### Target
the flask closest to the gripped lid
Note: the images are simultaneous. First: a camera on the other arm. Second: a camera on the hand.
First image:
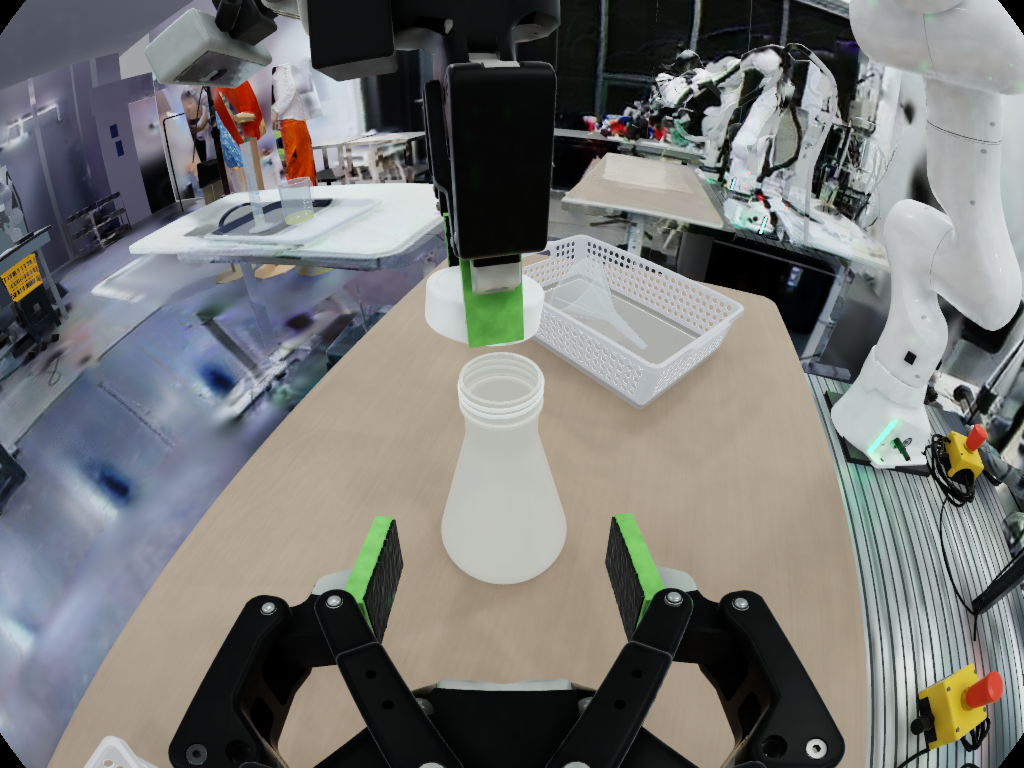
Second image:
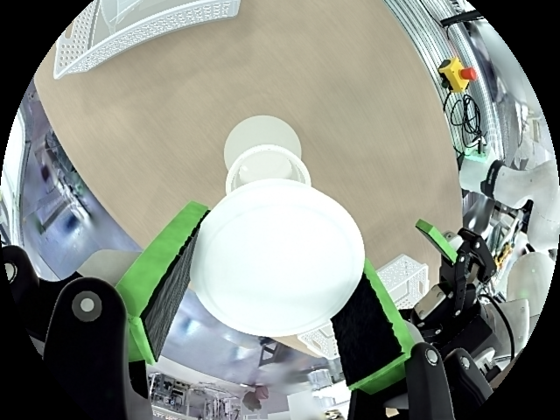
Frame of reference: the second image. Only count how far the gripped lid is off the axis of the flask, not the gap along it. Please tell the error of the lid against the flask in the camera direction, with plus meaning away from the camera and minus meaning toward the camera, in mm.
+10.3 mm

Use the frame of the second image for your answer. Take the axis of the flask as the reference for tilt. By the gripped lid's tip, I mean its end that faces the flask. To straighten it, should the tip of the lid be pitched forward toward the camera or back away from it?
The tip should be pitched forward toward the camera.

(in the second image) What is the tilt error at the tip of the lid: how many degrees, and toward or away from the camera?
9° away from the camera
